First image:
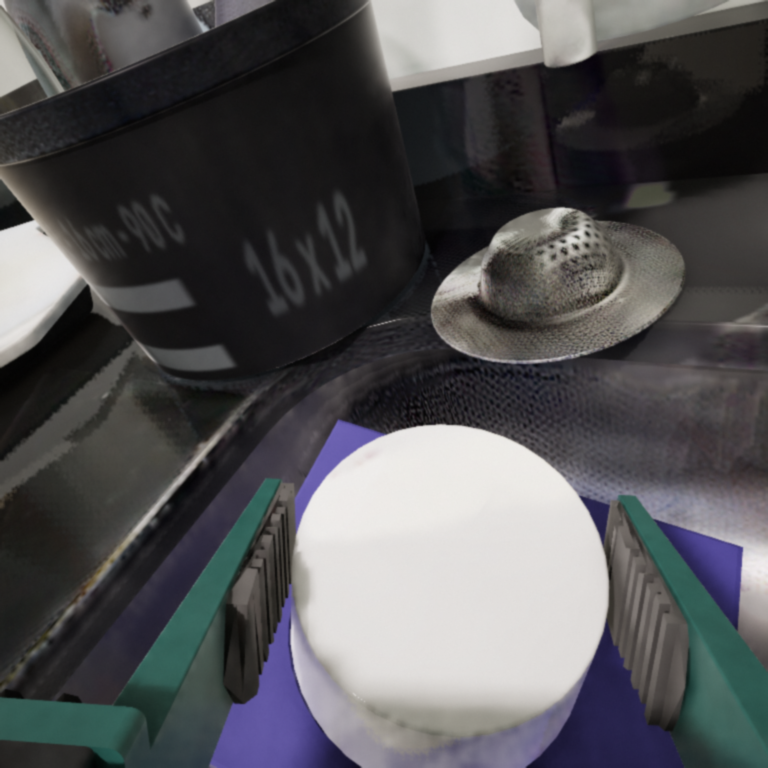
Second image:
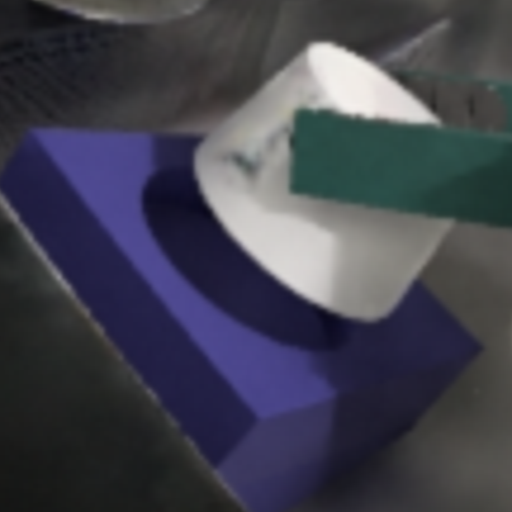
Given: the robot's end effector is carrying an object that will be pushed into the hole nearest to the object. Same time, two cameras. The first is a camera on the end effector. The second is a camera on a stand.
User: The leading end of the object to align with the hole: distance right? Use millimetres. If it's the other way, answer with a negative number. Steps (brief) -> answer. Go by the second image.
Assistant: Leading end at x=295, y=227, hole at x=253, y=255
Gap along the axis ≈ 16.2 mm
Pushed straight in, it lands at x=267, y=262
Its miss has a component of 16.0 px right
Scale that way ≈ 3.08 px/mm
Offset = 16.0 / 3.08 = 5.2 mm
So: -5.2
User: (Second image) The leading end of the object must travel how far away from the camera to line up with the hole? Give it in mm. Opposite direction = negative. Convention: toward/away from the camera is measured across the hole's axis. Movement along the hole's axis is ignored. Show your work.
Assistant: The second image: leading end at x=295, y=227, hole at x=253, y=255
The first image: leading end at x=436, y=620, hole at x=425, y=620
Let g be the gap along the axis, d the offset away from the second image's camera, and s the offset to the right in the second image
s ≈ 5.2 mm
In the second image it looks 15.6 mm out along the axis: 0.89 g + 0.45 d = 15.6
In the first image it looks 3.0 mm across the axis (right is positive): 1.0 d + 0.07 s = 3.0
Solving: g = 16.2 mm, d = 2.6 mm
So: -2.6
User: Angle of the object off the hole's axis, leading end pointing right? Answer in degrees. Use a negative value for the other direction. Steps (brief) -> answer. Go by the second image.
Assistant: Leading end at x=295, y=227
50 mm back along its center line: x=394, y=115
If it were straight, that would be at x=387, y=112
The difference has a component of 8.3 px right
At about 3.22 px/mm, that's 8.3 / 3.22 = 2.6 mm
Its rear end leans asin(2.6 / 50) = 3° that way, so its leading end points left
So: -3
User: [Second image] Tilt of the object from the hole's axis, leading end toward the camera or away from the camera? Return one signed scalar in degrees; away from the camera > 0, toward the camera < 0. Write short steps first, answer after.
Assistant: If it were straight, the object would be seen about 66° from end-on
It's seen about 68° from end-on
Its rear end leans 68 - 66 = 2° away from the camera, so its leading end points toward the camera
So: -2
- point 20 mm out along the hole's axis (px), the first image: x=425, y=597
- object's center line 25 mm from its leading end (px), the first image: x=441, y=592
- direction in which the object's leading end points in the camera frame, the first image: [0.01, 0.58, 0.81]
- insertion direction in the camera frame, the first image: [0.05, 0.62, 0.78]
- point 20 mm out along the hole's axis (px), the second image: x=287, y=211
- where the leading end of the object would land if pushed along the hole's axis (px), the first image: x=435, y=638
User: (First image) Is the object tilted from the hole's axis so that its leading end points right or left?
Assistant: left
